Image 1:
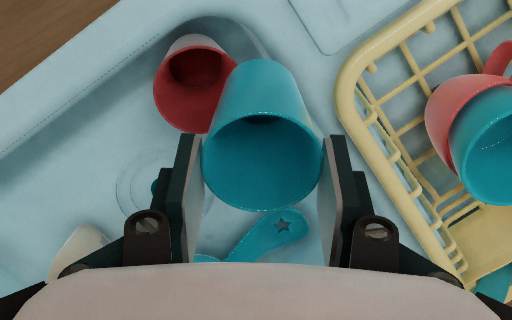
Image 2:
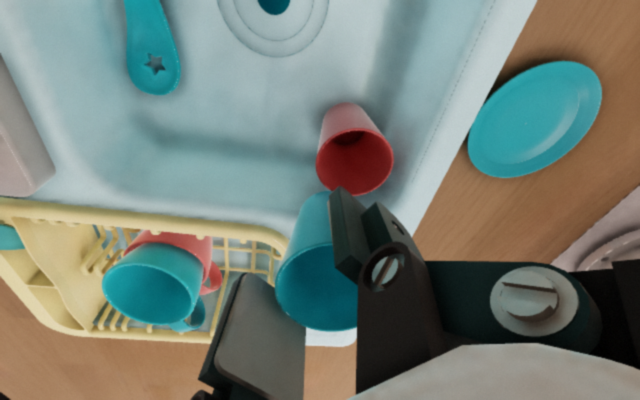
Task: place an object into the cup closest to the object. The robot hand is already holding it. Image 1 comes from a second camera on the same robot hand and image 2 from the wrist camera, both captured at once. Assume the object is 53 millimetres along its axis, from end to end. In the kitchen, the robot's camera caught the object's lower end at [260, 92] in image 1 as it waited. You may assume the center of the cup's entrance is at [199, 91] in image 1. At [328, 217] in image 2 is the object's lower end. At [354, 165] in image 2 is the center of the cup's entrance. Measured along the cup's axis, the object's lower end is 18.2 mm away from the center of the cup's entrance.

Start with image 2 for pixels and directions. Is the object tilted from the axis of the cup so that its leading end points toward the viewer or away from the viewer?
Away

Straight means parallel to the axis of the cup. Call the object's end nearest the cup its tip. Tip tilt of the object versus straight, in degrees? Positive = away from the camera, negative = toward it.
+12°
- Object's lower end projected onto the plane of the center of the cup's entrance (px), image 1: [254, 80]
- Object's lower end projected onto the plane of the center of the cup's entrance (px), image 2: [327, 196]
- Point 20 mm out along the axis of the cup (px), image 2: [359, 187]

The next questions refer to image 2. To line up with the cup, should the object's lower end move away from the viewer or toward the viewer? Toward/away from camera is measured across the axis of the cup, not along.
Toward
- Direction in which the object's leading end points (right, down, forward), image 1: [0.00, -0.57, 0.82]
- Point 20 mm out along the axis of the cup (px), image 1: [202, 106]
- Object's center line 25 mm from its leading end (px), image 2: [330, 245]
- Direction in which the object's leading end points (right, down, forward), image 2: [0.00, -0.43, 0.90]
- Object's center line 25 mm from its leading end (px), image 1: [260, 122]
